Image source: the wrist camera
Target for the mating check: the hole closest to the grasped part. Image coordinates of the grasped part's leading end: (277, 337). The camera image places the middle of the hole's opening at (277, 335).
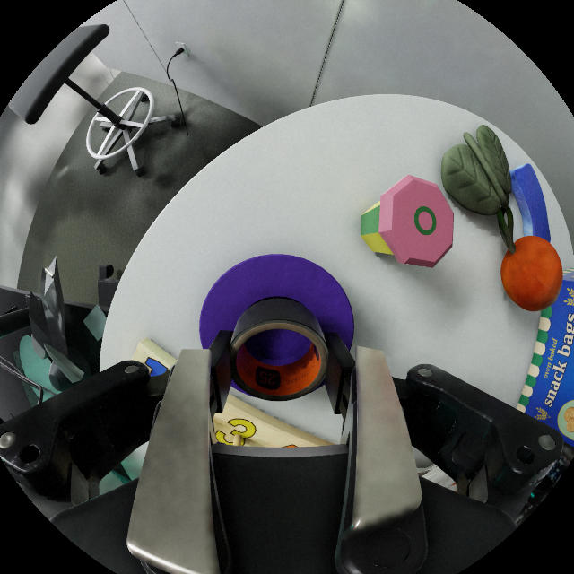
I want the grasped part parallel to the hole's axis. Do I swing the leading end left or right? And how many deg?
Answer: Left, 2 degrees
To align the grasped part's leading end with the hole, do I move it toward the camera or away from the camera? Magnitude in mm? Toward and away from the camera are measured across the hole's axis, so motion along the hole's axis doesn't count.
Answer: Away, 2 mm
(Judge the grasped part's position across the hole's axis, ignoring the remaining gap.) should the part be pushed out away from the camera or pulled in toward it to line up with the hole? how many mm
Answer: pushed out away from the camera, 2 mm
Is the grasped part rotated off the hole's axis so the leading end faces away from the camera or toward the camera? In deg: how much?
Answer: Toward, 8 degrees
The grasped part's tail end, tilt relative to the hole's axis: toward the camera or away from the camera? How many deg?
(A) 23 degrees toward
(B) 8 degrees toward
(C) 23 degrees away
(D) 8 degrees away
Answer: D
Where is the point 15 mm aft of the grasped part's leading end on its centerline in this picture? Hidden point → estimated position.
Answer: (277, 352)
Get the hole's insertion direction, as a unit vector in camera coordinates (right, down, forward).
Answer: [-0.06, -0.14, 0.99]
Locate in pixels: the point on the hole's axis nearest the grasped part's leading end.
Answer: (277, 341)
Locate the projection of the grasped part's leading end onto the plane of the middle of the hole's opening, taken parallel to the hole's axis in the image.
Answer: (277, 331)
